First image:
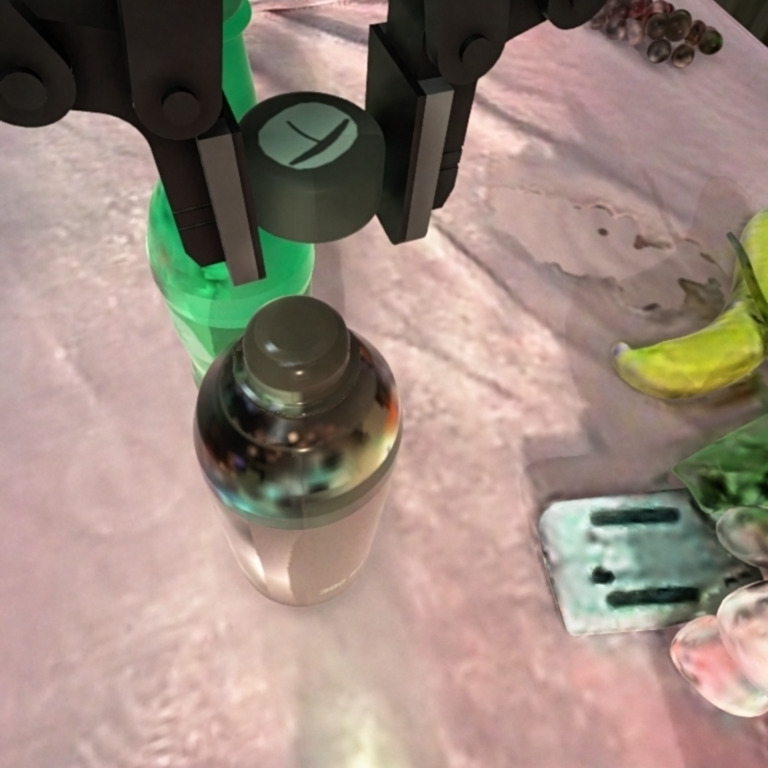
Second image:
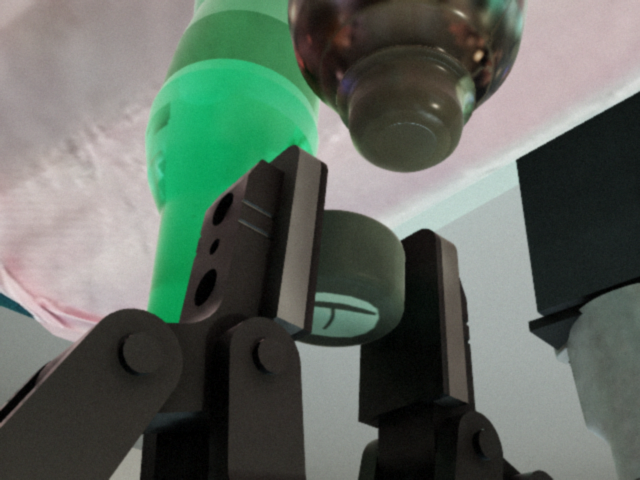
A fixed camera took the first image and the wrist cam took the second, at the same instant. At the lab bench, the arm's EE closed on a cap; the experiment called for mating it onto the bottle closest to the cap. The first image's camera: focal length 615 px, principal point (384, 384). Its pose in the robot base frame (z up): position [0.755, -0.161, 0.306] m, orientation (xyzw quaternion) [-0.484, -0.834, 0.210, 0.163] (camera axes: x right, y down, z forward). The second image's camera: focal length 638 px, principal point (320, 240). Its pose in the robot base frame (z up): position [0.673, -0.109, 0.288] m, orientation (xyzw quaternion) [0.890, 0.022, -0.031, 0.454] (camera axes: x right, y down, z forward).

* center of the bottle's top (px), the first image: (295, 327)
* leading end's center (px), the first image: (310, 196)
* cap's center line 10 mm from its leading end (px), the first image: (308, 157)
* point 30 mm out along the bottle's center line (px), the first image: (287, 236)
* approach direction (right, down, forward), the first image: [-0.07, 0.51, 0.86]
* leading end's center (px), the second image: (334, 250)
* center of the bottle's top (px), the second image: (405, 145)
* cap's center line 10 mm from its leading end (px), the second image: (331, 292)
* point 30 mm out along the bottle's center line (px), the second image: (405, 255)
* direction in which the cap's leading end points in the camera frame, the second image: [0.06, -0.81, 0.59]
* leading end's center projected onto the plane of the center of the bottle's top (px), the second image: (341, 152)
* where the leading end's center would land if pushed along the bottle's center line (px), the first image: (314, 281)
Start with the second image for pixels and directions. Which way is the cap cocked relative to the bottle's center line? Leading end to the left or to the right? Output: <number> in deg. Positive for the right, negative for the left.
-1
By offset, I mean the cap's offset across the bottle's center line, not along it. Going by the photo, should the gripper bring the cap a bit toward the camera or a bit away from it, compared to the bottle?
A bit toward the camera, 2.8 mm.
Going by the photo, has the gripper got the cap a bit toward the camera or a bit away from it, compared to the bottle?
A bit away from the camera, 2.8 mm.
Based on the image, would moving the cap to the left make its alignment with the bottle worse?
Yes
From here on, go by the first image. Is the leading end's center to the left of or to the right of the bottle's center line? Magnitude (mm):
5.3 mm right
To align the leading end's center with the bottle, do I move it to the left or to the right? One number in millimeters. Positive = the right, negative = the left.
-5.3
